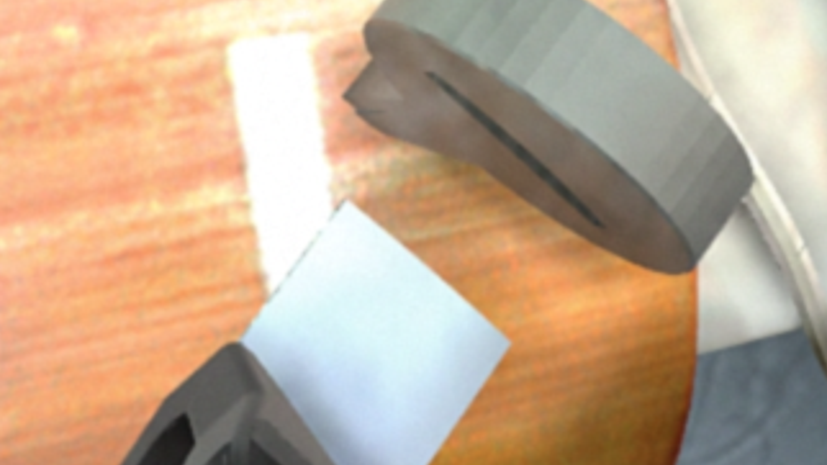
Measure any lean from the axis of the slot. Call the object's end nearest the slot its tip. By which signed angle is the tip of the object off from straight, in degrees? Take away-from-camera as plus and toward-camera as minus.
+4°

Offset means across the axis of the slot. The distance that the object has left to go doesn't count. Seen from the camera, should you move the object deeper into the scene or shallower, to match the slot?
Deeper

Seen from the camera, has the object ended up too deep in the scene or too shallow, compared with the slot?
Too shallow
